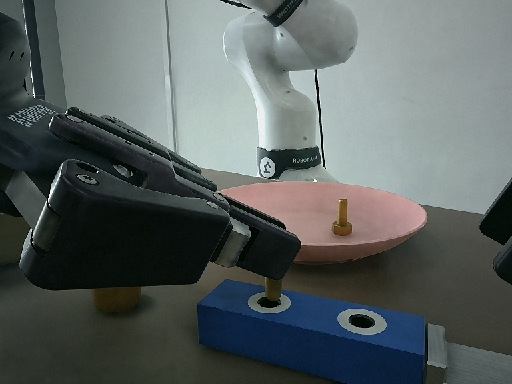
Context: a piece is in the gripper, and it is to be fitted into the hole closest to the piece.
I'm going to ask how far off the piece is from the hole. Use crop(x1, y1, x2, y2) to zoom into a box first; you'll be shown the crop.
crop(220, 240, 320, 340)
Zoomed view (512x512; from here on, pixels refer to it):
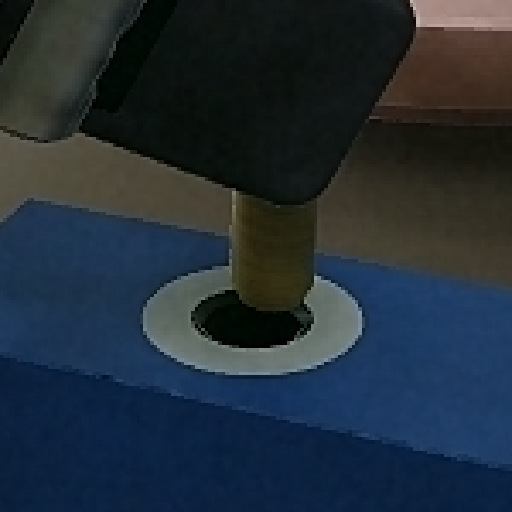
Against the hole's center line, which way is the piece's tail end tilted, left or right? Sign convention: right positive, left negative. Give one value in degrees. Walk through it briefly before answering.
Lower end at (271,295)
10 mm back along its center line: (275,202)
If it were straight, that would be at (270,198)
The difference has a component of 4.4 px right
At about 10.66 px/mm, that's 4.4 / 10.66 = 0.4 mm
Its tail end leans asin(0.4 / 10) = 2° that way, so its lower end points left
Answer: 2
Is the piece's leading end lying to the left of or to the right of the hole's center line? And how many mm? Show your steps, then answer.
Lower end at (271,295), hole at (252,317)
Gap along the axis ≈ 2.0 mm
Pushed straight in, it lands at (271,315)
Its miss has a component of 18.3 px right
Scale that way ≈ 10.5 px/mm
Offset = 18.3 / 10.5 = 1.7 mm
Answer: 1.7 mm right
